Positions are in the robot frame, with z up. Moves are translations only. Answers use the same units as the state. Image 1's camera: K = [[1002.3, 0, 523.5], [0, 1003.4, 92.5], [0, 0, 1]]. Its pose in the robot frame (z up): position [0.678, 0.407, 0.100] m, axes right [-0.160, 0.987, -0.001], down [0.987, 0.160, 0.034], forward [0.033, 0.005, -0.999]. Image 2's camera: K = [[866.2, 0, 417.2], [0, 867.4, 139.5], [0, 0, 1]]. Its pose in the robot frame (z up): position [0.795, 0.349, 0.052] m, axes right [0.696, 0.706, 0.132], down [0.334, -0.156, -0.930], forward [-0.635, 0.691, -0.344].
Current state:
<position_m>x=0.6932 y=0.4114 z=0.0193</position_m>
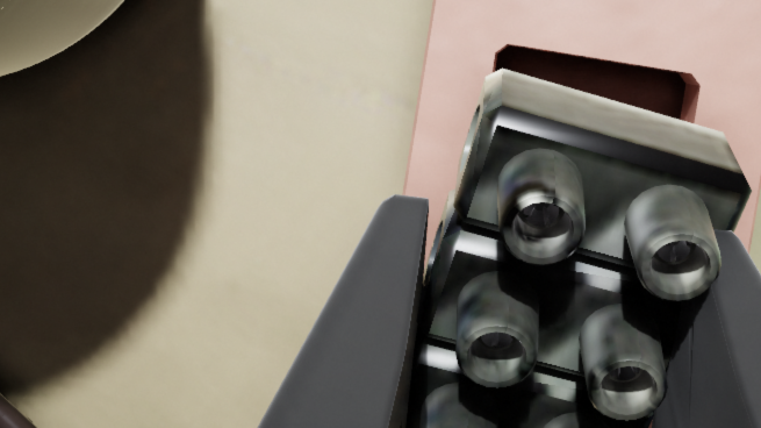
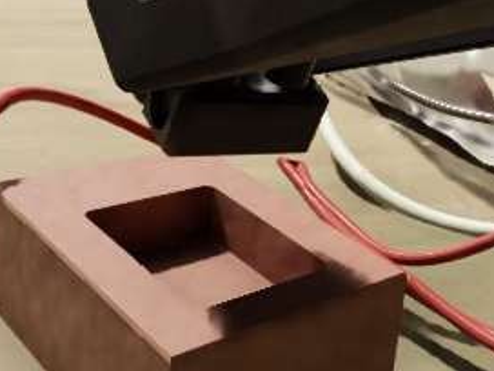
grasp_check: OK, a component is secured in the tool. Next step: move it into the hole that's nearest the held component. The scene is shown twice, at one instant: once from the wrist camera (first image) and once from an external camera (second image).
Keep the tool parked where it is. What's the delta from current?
x=0.0000 y=0.0000 z=0.0000
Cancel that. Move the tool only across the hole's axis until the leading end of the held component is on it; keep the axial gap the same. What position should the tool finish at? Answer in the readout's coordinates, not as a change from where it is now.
x=0.6920 y=0.4144 z=0.0193
